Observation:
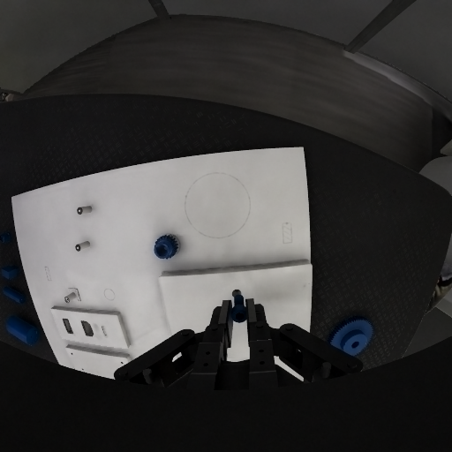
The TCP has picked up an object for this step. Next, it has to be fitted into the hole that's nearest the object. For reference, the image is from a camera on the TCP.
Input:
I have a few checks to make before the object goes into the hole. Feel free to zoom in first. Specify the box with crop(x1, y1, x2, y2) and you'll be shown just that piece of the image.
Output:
crop(200, 260, 300, 360)
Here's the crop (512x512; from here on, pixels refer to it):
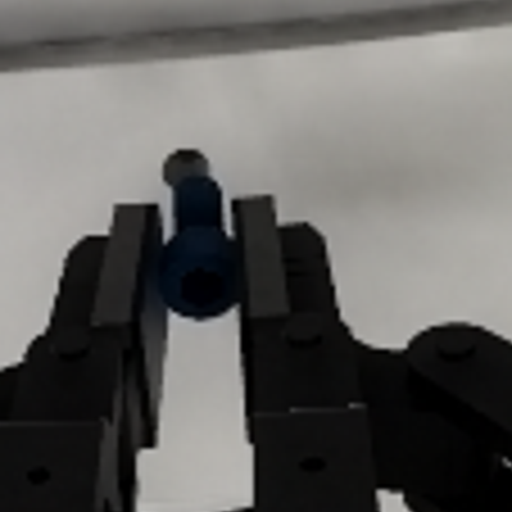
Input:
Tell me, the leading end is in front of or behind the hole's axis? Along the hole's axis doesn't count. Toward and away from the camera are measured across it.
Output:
In front
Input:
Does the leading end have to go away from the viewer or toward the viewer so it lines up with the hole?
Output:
Away
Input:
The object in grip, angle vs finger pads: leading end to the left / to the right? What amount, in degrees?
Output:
2° left
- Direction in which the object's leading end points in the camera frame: [0.03, -0.22, 0.97]
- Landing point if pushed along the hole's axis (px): (196, 151)
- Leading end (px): (197, 193)
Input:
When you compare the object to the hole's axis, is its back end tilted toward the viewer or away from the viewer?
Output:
Away
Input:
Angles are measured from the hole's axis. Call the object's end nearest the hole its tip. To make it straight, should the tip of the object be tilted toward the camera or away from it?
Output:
The tip should be tilted 4° away from the camera.
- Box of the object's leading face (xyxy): [173, 172, 221, 213]
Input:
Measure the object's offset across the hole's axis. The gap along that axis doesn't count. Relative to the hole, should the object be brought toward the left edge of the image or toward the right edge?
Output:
It should be brought toward the left edge.
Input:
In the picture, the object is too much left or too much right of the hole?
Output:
Too much right
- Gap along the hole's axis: 17.8 mm
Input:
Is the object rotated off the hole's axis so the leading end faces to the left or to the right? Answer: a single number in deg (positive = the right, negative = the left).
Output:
0
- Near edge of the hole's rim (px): (186, 149)
